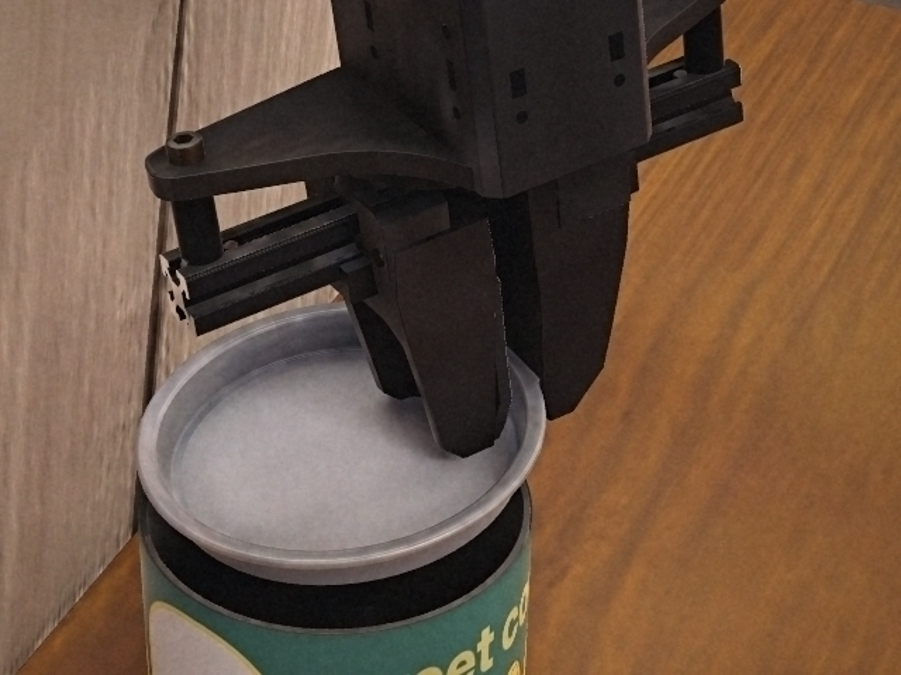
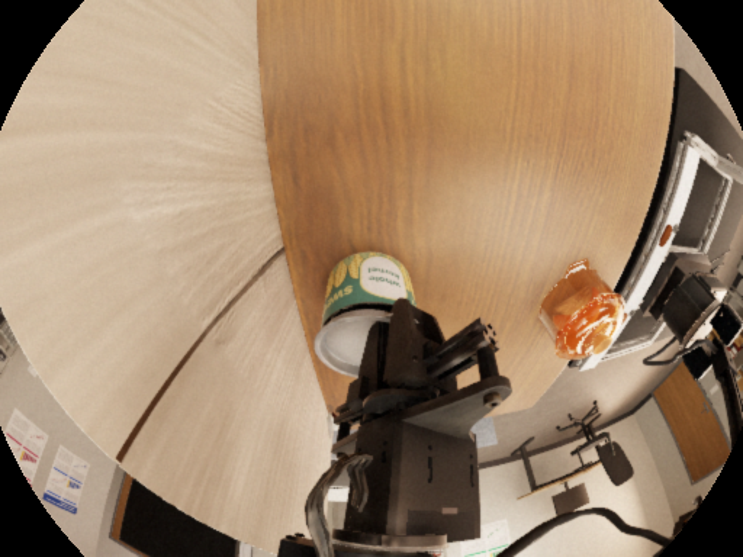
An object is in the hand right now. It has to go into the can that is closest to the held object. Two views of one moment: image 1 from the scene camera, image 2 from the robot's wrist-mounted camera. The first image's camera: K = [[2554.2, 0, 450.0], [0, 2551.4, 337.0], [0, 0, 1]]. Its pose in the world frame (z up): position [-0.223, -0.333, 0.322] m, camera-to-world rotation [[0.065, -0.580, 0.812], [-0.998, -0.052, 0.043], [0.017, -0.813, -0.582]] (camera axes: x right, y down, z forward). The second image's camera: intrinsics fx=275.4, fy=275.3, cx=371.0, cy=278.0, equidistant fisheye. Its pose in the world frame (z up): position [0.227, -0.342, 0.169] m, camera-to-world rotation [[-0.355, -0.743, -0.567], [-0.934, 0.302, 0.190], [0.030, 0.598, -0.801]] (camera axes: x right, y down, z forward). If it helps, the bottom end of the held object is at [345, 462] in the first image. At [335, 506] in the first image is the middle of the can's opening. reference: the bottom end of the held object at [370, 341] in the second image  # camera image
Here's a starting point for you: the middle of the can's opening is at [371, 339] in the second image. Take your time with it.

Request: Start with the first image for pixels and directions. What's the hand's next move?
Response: Tilt the object's tail end 5.7° to the right, pivoting on its leading end. Move the object 2 mm to the left and 4 mm nearer to the camera. Then guide it straight in.
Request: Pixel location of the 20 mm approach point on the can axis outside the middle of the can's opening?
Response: [334, 409]
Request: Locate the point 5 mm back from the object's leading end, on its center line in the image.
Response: [342, 439]
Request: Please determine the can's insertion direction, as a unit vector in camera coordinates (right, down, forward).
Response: [-0.02, 0.81, 0.58]
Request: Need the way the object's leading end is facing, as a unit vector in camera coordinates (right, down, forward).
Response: [0.08, 0.79, 0.61]
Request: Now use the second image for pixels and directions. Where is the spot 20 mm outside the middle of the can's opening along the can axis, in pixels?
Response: [372, 365]
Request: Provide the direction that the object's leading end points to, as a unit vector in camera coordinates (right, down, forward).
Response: [0.04, -0.66, 0.75]
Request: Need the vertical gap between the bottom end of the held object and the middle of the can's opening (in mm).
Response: 6 mm
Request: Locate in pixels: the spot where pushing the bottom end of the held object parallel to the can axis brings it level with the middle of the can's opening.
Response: [370, 334]
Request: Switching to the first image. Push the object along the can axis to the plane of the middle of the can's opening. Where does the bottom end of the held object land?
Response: [345, 489]
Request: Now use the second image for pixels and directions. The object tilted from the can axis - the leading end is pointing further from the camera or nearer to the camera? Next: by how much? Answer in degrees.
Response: nearer, 4.2°
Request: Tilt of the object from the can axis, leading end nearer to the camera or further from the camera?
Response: nearer
